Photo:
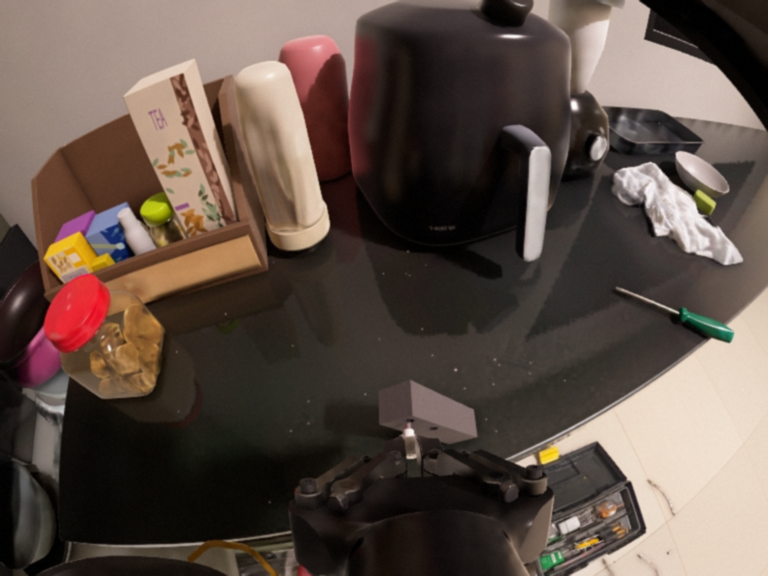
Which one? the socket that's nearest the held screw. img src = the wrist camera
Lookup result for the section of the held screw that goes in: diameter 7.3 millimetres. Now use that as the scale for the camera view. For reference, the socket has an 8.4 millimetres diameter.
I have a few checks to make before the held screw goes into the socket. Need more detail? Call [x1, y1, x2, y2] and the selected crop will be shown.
[350, 380, 450, 480]
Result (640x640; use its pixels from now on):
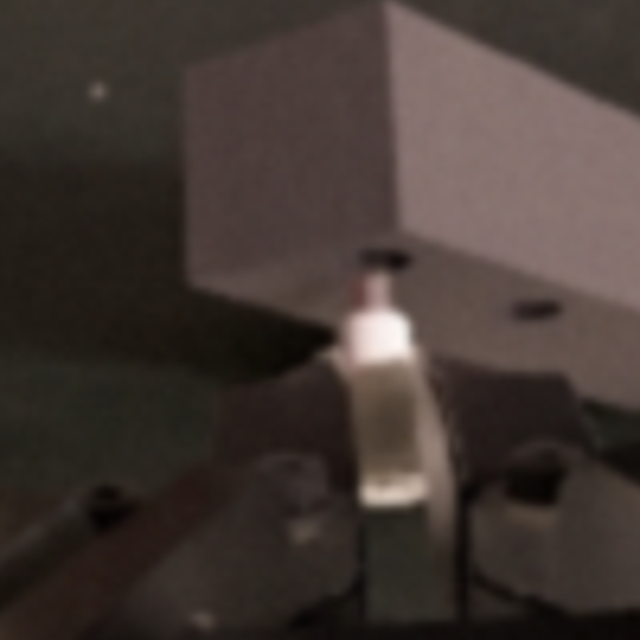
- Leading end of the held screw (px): (370, 277)
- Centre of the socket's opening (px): (372, 263)
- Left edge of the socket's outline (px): (331, 265)
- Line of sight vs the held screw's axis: 66 degrees
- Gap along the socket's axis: 2 mm
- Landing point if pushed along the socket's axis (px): (369, 263)
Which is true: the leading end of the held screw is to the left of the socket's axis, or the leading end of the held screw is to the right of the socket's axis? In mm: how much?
0 mm
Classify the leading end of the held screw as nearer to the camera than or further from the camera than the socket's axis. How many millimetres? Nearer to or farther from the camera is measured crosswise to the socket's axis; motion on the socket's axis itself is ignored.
Can't tell exactly from this view: probably between 3 mm nearer and 8 mm further. I'd look again from closer, or from another side.
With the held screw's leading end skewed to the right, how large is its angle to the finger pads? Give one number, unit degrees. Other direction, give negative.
0
